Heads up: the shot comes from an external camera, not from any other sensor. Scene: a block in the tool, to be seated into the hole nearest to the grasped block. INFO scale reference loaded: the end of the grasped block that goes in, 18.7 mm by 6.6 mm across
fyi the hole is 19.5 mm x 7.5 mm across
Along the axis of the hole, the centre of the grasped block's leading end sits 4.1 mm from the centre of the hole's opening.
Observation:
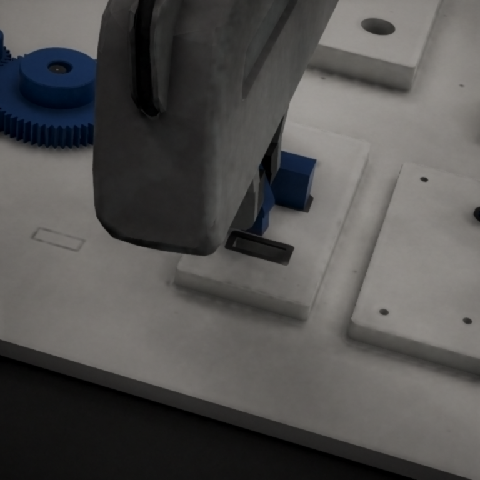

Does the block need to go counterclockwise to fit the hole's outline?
Yes
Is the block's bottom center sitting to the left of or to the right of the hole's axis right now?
left
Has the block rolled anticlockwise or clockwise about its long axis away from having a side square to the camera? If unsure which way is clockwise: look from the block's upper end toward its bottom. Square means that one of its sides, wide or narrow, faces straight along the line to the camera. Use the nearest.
clockwise
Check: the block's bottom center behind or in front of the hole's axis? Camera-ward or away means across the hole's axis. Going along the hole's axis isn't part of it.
behind
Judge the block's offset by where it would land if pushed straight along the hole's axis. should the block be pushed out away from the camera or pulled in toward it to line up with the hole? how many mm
pulled in toward the camera, 6.6 mm
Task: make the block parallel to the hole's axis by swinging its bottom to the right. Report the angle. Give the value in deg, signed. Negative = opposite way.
-6
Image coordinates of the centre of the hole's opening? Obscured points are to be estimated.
(259, 247)
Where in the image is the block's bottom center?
(242, 224)
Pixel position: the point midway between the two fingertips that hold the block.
(243, 200)
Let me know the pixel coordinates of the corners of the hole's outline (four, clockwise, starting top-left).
(237, 234), (287, 248), (282, 260), (231, 246)
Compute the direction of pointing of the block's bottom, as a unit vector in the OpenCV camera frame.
[-0.03, 0.79, 0.61]
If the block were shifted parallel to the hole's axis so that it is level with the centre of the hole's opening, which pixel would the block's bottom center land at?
(240, 233)
